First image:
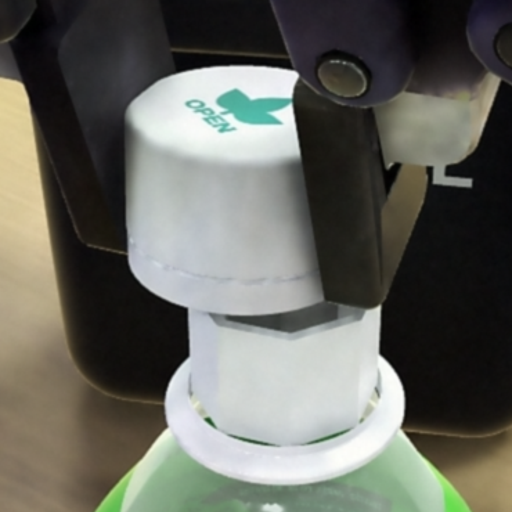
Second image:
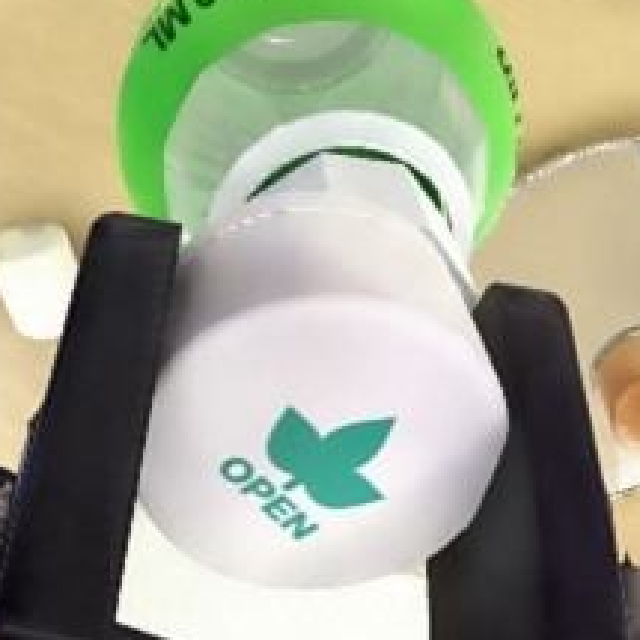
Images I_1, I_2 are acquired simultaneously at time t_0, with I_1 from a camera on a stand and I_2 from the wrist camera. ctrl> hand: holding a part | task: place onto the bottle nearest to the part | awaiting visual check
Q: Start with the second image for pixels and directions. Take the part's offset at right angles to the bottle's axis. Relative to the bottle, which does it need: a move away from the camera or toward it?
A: away
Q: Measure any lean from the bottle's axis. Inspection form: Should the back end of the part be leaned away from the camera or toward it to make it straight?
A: The back end should be leaned 3° away from the camera.
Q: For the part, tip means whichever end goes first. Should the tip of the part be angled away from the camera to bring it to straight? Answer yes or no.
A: no
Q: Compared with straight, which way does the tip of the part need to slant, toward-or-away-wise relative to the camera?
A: Toward the camera
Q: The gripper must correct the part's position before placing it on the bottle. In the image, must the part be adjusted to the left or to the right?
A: To the right
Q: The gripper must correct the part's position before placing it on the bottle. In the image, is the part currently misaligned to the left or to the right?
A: To the left
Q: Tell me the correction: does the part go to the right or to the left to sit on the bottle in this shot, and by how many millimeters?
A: To the right, 5 millimeters
